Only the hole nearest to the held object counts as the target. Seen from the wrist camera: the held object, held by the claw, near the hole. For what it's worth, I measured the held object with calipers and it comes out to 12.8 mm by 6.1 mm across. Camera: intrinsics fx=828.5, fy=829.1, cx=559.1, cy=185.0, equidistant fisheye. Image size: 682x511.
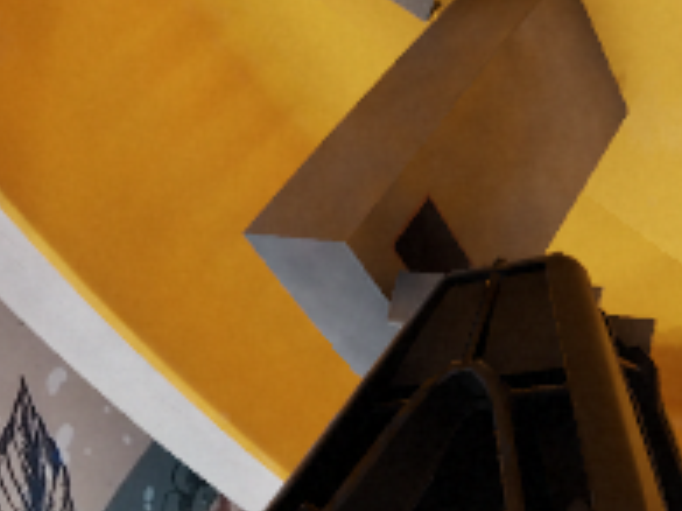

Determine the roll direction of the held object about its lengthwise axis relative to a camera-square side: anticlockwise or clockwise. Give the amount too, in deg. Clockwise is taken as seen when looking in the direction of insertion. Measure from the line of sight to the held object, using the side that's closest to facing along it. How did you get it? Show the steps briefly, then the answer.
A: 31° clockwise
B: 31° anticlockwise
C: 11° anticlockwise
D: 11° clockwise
Across its leading end, its midline runs from (421, 336) to (433, 286)
Square to the camera, that would run from (424, 337) to (430, 286)
So it's rolled about 11° clockwise
Answer: D
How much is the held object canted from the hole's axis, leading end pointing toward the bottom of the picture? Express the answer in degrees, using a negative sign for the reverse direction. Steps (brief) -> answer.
Leading end at (427, 311)
20 mm back along its center line: (571, 327)
If it were straight, that would be at (569, 330)
The difference has a component of 2.9 px toward the top of the picture
At about 9.62 px/mm, that's 2.9 / 9.62 = 0.3 mm
Its tail end leans asin(0.3 / 20) = 1° that way, so its leading end points toward the bottom of the picture
Answer: 1
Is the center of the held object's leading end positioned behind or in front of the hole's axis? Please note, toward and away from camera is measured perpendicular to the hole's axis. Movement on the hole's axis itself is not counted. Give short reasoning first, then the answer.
Leading end at (427, 311), hole at (440, 265)
Gap along the axis ≈ 1.2 mm
Pushed straight in, it lands at (419, 310)
Its miss has a component of 15.4 px toward the viewer
Scale that way ≈ 5.61 px/mm
Offset = 15.4 / 5.61 = 2.7 mm
Answer: In front
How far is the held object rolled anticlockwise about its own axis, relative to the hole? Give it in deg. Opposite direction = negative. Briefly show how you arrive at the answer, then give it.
Across its leading end, its midline runs from (421, 336) to (433, 286)
Matched to the hole, that would run from (414, 331) to (439, 292)
So it's rolled about 25° anticlockwise
Answer: 25
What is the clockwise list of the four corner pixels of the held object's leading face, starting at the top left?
(398, 270), (465, 301), (453, 349), (385, 322)
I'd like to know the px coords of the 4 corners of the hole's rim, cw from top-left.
(429, 196), (482, 281), (451, 331), (392, 246)
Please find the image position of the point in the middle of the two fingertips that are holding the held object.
(541, 319)
